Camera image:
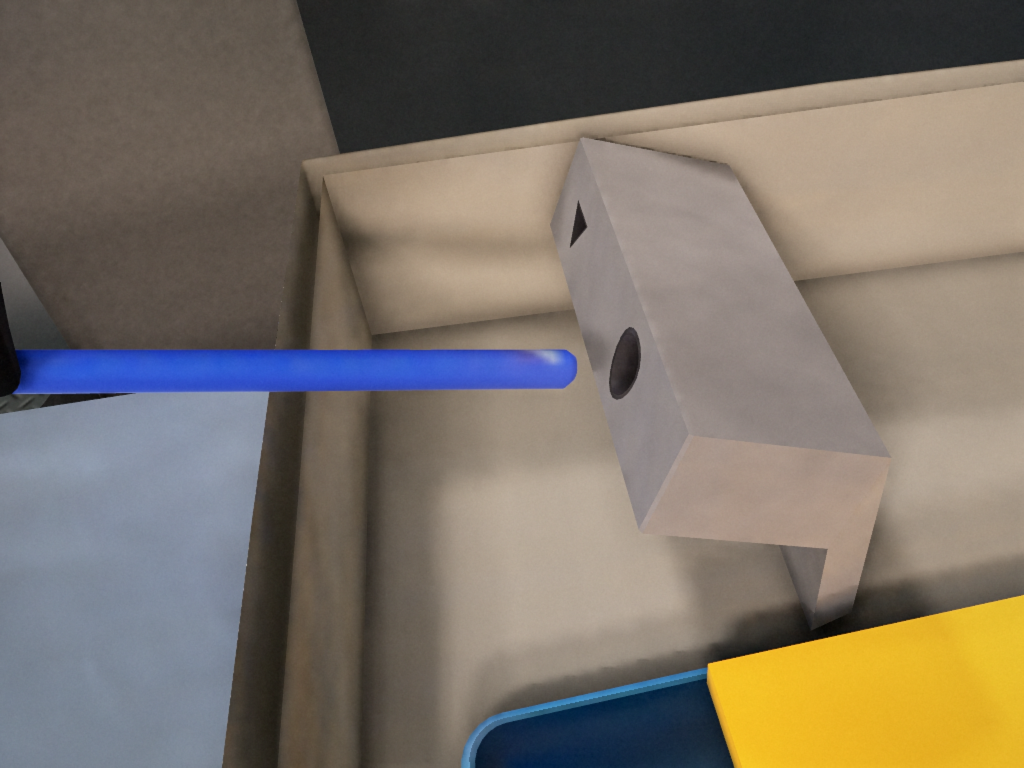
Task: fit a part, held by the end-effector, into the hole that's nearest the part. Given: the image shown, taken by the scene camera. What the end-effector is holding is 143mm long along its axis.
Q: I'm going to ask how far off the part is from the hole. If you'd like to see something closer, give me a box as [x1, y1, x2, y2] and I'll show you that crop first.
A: [380, 160, 760, 540]
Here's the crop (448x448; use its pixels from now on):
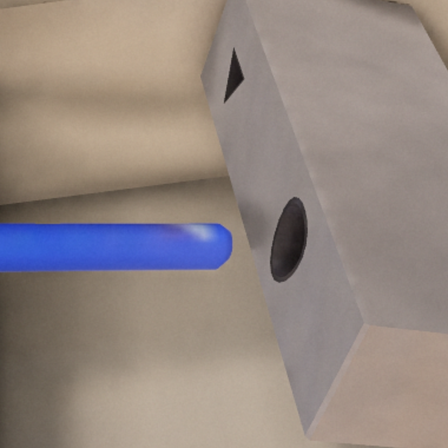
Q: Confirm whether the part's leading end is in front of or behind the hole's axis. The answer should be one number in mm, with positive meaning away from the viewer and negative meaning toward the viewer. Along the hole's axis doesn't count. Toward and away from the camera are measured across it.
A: -3.8
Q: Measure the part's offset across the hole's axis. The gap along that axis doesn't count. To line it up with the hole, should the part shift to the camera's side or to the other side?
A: the other side
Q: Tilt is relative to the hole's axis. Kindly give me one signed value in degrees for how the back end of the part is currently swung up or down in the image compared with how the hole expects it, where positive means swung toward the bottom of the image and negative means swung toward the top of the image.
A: +7°
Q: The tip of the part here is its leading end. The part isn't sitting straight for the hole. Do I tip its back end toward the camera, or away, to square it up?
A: Toward
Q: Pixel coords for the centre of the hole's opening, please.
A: (288, 243)
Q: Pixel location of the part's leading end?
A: (230, 247)
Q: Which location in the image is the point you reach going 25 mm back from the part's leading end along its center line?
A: (59, 248)
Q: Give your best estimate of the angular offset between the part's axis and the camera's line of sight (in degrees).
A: 73 degrees
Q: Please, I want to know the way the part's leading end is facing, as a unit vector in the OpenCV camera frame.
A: [0.97, -0.01, 0.23]
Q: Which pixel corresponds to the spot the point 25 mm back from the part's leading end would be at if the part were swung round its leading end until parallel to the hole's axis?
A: (62, 225)
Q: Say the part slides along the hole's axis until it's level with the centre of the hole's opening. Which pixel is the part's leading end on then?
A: (296, 255)
